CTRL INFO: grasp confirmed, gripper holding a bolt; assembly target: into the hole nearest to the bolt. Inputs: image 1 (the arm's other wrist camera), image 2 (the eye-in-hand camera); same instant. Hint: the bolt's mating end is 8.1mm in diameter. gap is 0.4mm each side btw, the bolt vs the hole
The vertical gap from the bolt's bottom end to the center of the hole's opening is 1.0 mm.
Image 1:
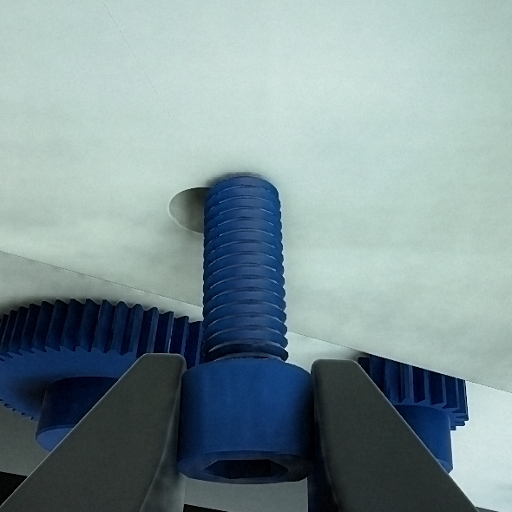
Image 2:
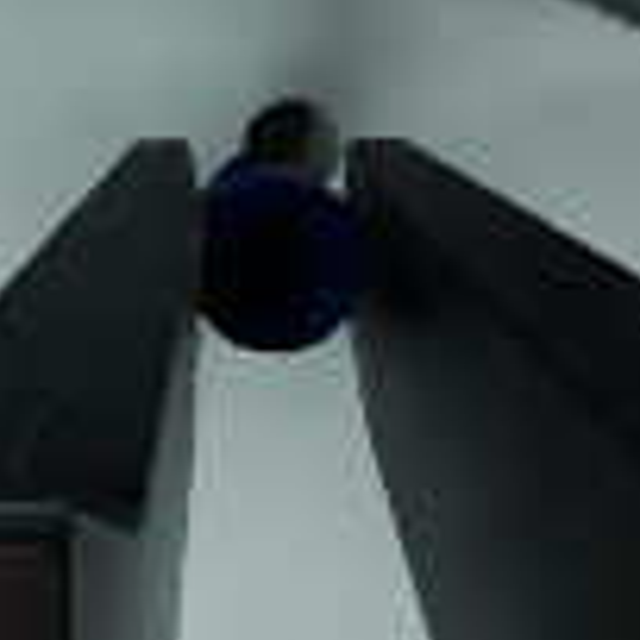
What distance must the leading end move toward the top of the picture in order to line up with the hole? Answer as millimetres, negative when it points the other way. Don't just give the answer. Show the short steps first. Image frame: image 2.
Leading end at [251, 198], hole at [293, 149]
Gap along the axis ≈ 1.0 mm
Pushed straight in, it lands at [250, 196]
Its miss has a component of 46.7 px toward the bottom of the picture
Scale that way ≈ 10.91 px/mm
Offset = 46.7 / 10.91 = 4.3 mm
So: +4.3

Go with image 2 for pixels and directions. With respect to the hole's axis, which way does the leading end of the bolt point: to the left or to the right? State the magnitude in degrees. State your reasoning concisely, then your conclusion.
Leading end at [251, 198]
20 mm back along its center line: [267, 243]
If it were straight, that would be at [293, 250]
The difference has a component of 25.1 px to the left
At about 13.07 px/mm, that's 25.1 / 13.07 = 1.9 mm
Its tail end leans asin(1.9 / 20) = 5° that way, so its leading end points to the right
So: right, 5°

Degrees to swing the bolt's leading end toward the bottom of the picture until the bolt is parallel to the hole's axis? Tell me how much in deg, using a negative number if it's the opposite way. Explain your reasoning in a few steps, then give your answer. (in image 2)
Leading end at [251, 198]
20 mm back along its center line: [267, 243]
If it were straight, that would be at [293, 250]
The difference has a component of 6.7 px toward the top of the picture
At about 12.88 px/mm, that's 6.7 / 12.88 = 0.5 mm
Its tail end leans asin(0.5 / 20) = 1° that way, so its leading end points toward the bottom of the picture
So: -1
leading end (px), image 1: [242, 199]
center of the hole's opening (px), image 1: [209, 212]
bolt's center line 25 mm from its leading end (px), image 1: [246, 431]
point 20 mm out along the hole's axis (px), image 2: [341, 192]
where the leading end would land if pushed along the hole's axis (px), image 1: [242, 191]
